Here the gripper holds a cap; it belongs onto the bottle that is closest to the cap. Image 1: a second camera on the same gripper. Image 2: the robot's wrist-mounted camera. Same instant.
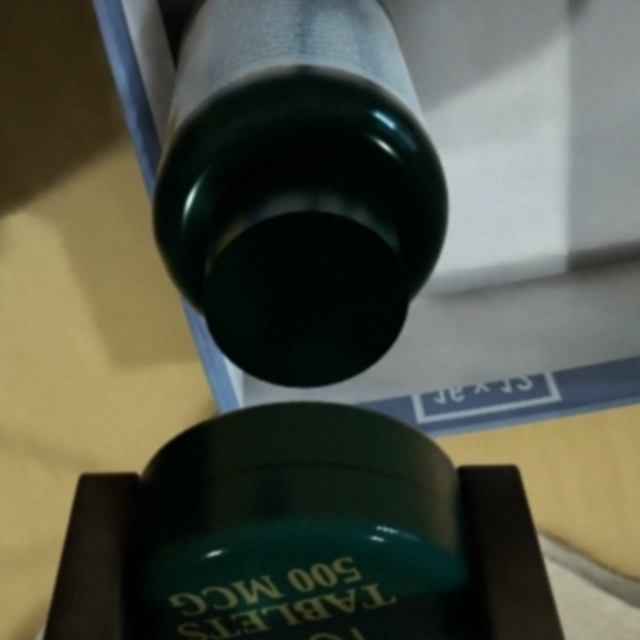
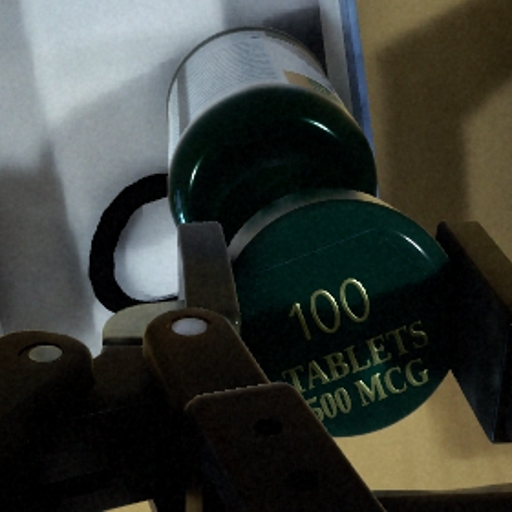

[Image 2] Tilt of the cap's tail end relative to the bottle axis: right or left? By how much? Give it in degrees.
right, 4°
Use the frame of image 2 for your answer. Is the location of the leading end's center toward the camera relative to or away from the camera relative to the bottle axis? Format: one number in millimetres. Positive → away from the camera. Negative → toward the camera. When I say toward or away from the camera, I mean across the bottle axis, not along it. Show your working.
Image 2: leading end at (325, 296), bottle at (285, 232)
Image 1: leading end at (297, 501), bottle at (306, 305)
Let g be the gap along the axis, d the offset away from image 2's camera, and s the offset to the right in image 2
s ≈ 3.6 mm
In image 2 it looks 12.9 mm out along the axis: 0.4 g + 0.92 d - 0.02 s = 12.9
In image 1 it looks 23.7 mm out along the axis: 0.53 g - 0.82 d + 0.22 s = 23.7
Solving: g = 38.9 mm, d = -2.8 mm
=> -2.8
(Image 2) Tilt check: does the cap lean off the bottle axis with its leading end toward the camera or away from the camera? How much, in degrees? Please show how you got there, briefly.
If it were straight, the cap would be seen about 28° from end-on
It's seen about 17° from end-on
Its tail end leans 28 - 17 = 11° toward the camera, so its leading end points away from the camera
=> away, 11°
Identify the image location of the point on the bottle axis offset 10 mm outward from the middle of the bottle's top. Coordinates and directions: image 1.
(308, 342)
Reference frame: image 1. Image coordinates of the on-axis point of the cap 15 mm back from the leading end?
(301, 610)
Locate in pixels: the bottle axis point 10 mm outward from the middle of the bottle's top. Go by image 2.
(290, 251)
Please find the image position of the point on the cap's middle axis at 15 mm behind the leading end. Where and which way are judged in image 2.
(339, 319)
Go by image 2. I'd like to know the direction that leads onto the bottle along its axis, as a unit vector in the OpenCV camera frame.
[-0.03, -0.37, 0.93]
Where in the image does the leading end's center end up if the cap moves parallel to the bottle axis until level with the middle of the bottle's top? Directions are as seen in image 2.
(297, 215)
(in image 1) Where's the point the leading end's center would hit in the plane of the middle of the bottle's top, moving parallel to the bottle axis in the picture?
(289, 328)
